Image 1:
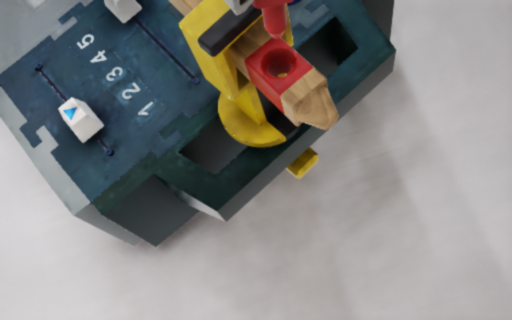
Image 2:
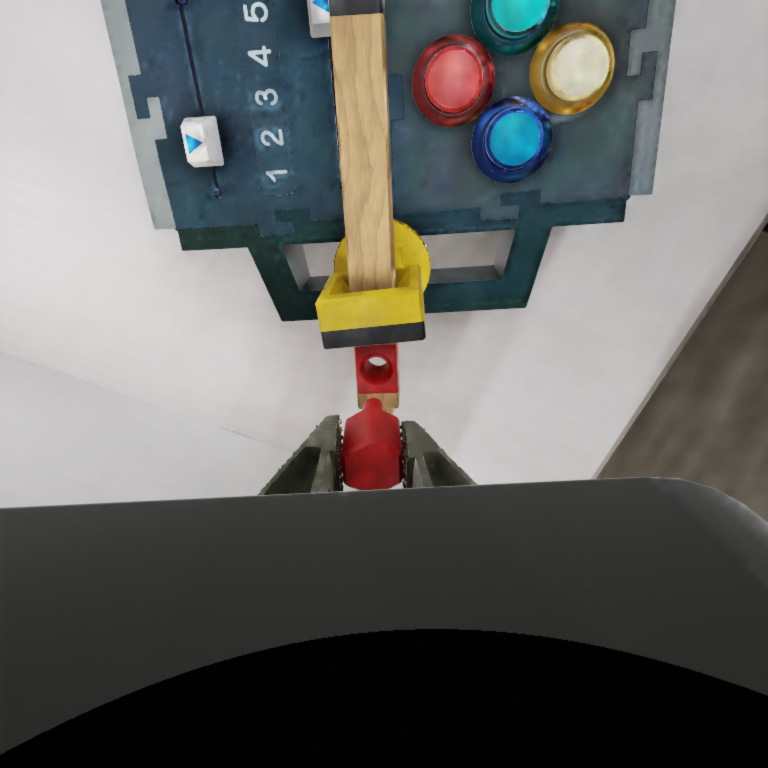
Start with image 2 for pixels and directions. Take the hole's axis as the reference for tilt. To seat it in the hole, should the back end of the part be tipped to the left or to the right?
left

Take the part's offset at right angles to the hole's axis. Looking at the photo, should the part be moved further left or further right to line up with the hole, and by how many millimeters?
Further left, 0.6 mm

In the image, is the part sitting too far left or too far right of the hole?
Right

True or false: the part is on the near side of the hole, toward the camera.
False
